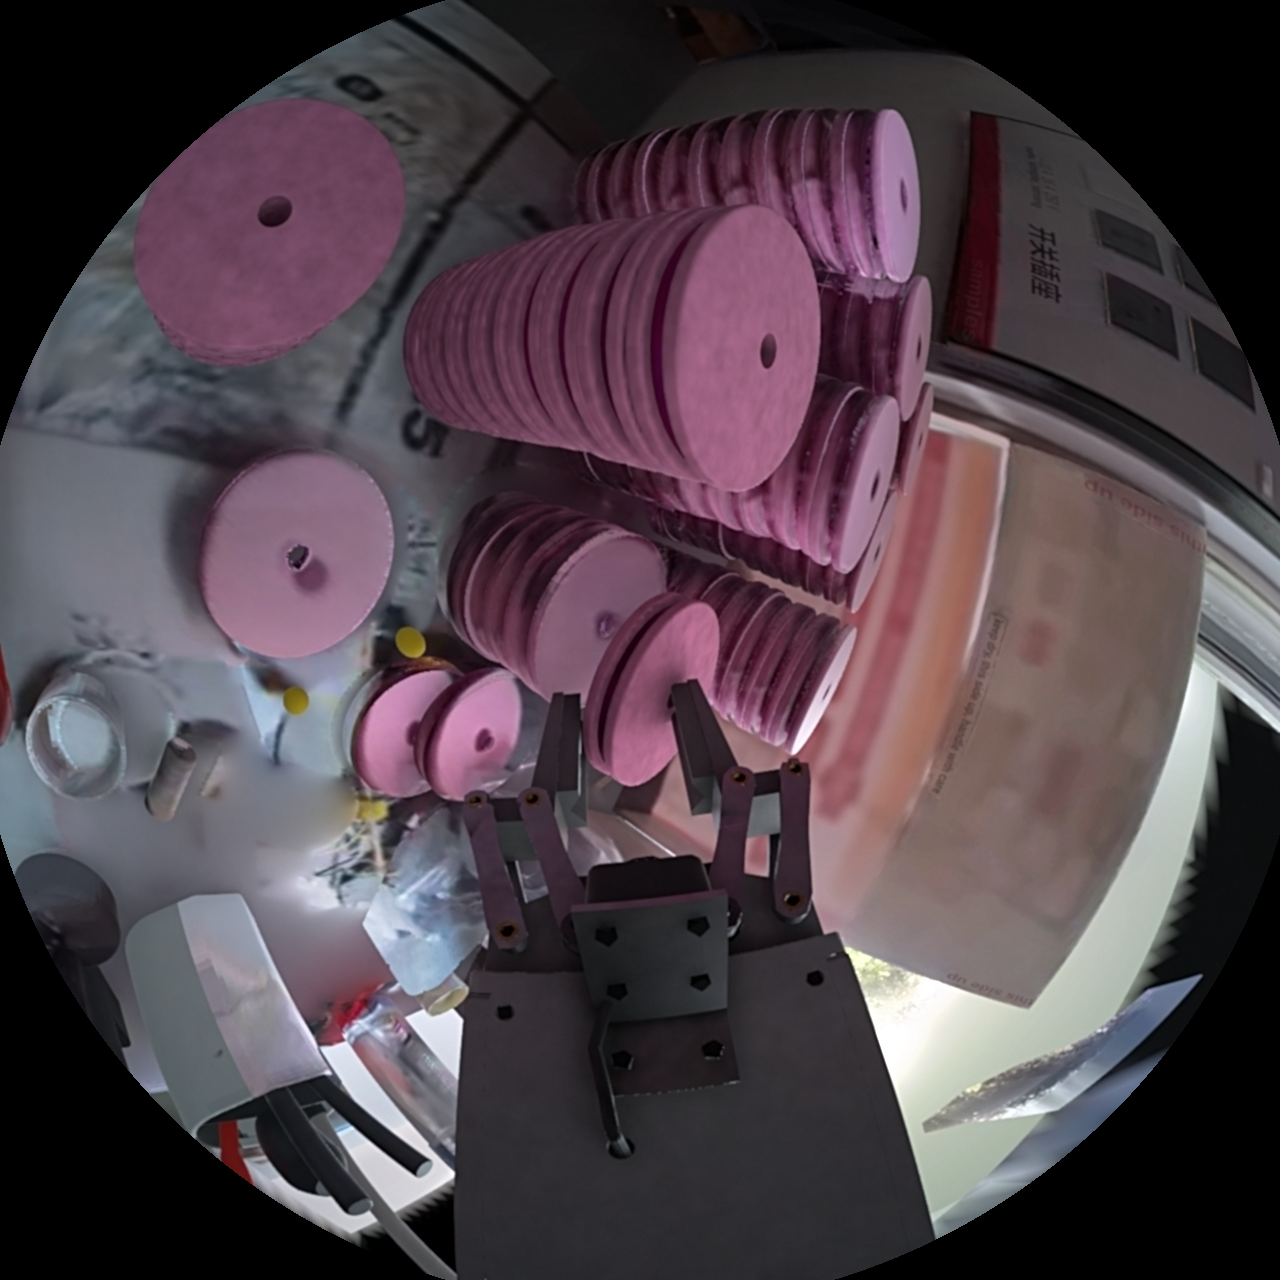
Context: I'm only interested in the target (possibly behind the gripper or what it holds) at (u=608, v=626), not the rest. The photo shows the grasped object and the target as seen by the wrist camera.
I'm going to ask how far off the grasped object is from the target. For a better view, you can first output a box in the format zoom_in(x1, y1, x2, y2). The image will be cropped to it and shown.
zoom_in(430, 410, 820, 800)
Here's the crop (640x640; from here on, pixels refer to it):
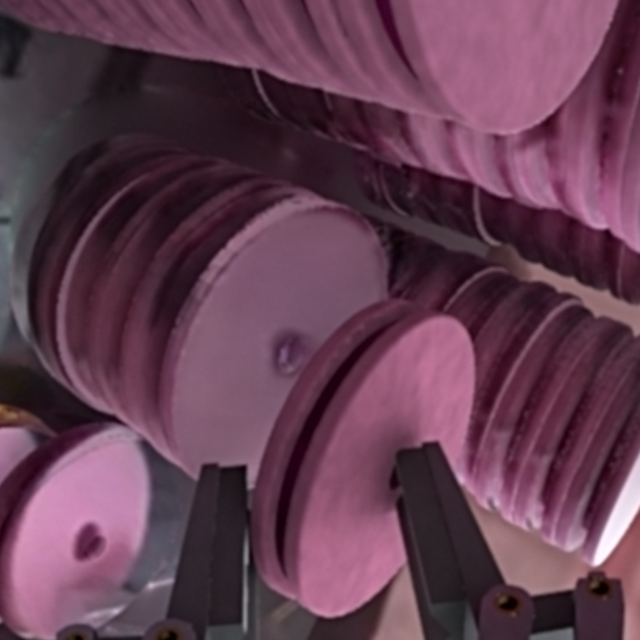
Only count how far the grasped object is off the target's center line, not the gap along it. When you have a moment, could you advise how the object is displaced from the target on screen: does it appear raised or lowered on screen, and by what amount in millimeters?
Lowered, 15 mm
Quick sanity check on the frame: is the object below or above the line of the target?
Below
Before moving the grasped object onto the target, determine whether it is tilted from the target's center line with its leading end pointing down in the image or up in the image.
down
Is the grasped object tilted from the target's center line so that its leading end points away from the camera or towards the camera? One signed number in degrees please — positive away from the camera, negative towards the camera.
-1
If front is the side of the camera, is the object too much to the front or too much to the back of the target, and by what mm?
Too much to the back, 12 mm.
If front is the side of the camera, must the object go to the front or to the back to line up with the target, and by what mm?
To the front, 12 mm.
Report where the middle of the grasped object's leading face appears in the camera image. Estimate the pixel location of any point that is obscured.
(351, 450)
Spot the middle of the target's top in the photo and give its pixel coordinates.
(293, 355)
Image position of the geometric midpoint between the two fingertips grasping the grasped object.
(323, 487)
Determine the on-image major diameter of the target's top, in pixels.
314 px
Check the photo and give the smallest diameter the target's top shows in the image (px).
179 px
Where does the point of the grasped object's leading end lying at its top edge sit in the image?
(416, 308)
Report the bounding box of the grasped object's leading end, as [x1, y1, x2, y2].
[247, 297, 431, 591]
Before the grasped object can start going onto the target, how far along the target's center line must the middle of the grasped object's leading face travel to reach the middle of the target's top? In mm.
25 mm
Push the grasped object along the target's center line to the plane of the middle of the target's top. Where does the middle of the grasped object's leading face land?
(287, 411)
